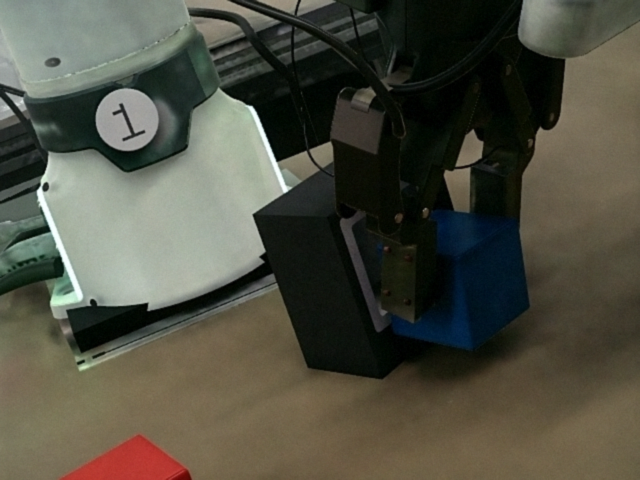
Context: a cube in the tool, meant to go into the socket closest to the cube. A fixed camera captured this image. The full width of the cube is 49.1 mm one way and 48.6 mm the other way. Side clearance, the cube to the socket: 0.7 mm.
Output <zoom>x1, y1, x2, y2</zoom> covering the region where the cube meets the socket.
<zoom>270, 120, 580, 430</zoom>
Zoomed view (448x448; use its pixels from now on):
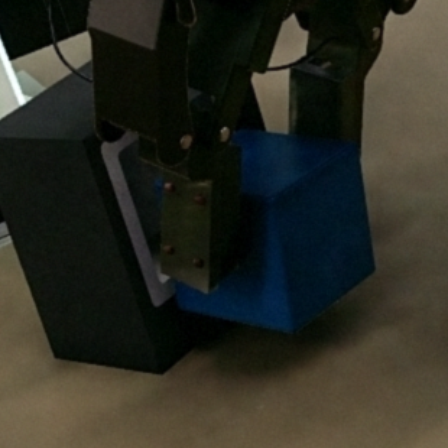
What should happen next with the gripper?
Swing the cube's rear end 4 deg toward the top of the picture and 3 deg nearer to the camera, pivoting on its leading end. Roll it 5 deg anticlockwise, as seen from its rear end. Move the cube 1.05 cm toward the top of the picture and 0.67 cm nearer to the camera. Then slide it straight in.
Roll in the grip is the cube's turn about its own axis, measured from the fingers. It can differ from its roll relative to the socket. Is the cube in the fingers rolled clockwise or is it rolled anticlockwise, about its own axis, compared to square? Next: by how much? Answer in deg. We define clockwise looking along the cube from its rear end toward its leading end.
clockwise, 2 deg
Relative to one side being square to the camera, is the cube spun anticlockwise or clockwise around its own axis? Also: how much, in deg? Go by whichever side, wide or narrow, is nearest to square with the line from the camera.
anticlockwise, 30 deg
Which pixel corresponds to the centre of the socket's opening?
(184, 185)
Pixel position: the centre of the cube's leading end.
(208, 217)
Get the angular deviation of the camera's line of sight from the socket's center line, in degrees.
48 deg
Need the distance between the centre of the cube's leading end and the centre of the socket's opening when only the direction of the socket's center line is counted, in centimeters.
0.59 cm
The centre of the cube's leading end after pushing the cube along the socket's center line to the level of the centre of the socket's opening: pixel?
(196, 216)
